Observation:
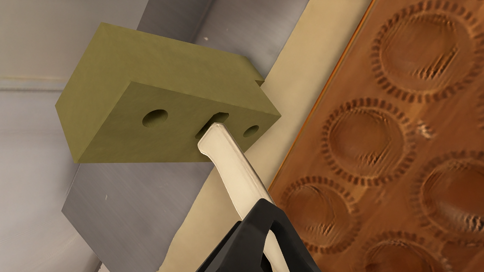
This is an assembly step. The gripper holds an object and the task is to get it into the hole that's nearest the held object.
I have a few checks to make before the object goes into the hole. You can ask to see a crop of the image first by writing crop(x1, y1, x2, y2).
crop(120, 100, 280, 260)
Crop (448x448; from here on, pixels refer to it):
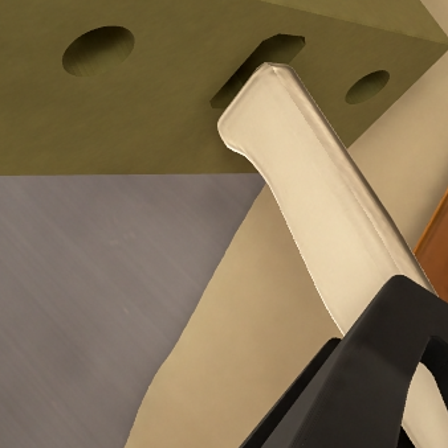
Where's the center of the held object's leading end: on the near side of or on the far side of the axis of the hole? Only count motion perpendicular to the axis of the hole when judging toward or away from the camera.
Far side
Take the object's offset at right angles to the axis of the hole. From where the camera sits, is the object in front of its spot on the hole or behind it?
behind
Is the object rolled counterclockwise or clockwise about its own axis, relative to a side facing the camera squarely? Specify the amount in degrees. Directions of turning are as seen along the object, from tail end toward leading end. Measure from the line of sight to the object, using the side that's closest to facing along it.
35 degrees counterclockwise
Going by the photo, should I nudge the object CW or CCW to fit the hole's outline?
Nudge it 3° CW.
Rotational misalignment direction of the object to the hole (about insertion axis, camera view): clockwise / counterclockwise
counterclockwise
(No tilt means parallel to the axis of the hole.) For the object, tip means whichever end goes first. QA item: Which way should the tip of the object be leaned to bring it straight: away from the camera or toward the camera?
The tip should be leaned 6° toward the camera.
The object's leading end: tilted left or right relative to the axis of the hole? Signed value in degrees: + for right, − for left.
0
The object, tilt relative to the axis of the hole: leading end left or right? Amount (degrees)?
0 degrees
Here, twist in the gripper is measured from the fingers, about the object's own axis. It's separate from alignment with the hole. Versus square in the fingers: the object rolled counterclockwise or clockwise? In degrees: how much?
1 degree counterclockwise
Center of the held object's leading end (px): [250, 91]
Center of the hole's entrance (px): [257, 73]
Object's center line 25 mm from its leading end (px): [302, 180]
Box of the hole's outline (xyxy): [210, 34, 305, 109]
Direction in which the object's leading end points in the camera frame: [-0.47, -0.71, 0.52]
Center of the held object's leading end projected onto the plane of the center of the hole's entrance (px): [246, 84]
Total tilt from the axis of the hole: 6 degrees
